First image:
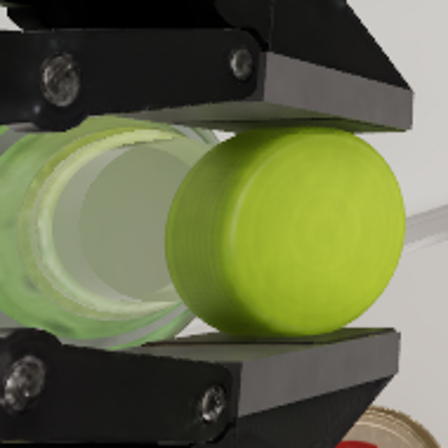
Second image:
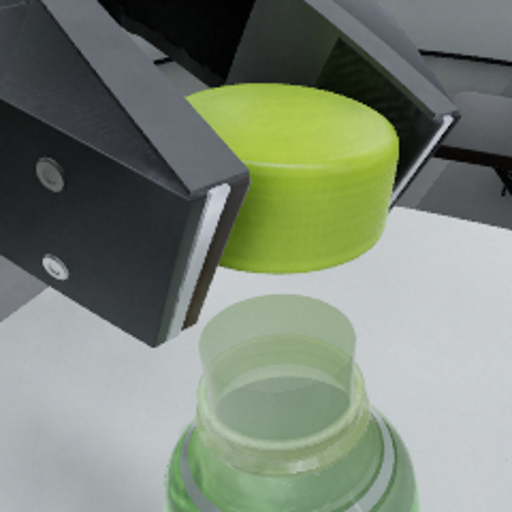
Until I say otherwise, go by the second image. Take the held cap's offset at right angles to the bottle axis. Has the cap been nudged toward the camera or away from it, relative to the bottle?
Toward it
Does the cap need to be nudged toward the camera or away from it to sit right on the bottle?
Away from it
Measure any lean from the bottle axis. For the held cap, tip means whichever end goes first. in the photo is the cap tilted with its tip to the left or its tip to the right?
left
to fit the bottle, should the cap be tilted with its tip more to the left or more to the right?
right
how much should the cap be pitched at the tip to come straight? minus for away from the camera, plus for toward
+7°
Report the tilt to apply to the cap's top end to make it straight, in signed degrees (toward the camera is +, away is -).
-7°
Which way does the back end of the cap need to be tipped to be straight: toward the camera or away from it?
The back end needs to be tipped away from the camera.
